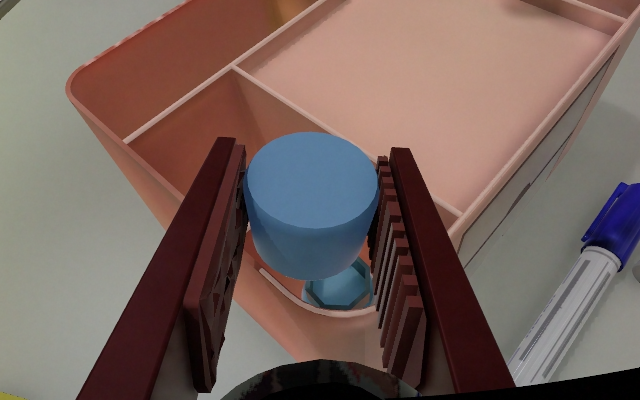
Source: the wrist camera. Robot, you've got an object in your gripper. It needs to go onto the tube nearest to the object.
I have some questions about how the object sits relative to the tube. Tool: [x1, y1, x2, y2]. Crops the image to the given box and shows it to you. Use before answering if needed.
[210, 100, 490, 380]
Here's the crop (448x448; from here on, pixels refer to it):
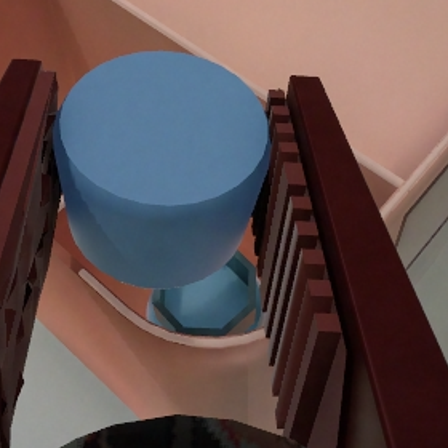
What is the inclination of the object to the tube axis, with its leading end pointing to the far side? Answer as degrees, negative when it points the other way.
-5
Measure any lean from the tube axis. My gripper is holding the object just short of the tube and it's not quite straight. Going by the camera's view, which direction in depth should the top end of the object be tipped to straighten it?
Toward the camera
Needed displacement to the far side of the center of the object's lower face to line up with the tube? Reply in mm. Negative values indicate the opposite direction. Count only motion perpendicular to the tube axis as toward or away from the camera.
2
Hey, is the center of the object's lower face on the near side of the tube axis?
yes
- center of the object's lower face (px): (157, 217)
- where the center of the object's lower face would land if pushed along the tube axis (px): (174, 302)
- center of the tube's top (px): (204, 285)
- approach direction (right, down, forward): [0.07, 0.54, 0.84]
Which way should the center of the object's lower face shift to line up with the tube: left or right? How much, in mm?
6 mm right
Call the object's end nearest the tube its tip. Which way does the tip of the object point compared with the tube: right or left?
Left
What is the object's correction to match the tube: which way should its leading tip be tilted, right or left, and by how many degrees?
Right, 9 degrees
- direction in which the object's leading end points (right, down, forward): [-0.06, 0.64, 0.77]
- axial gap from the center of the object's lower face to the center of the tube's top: 33 mm
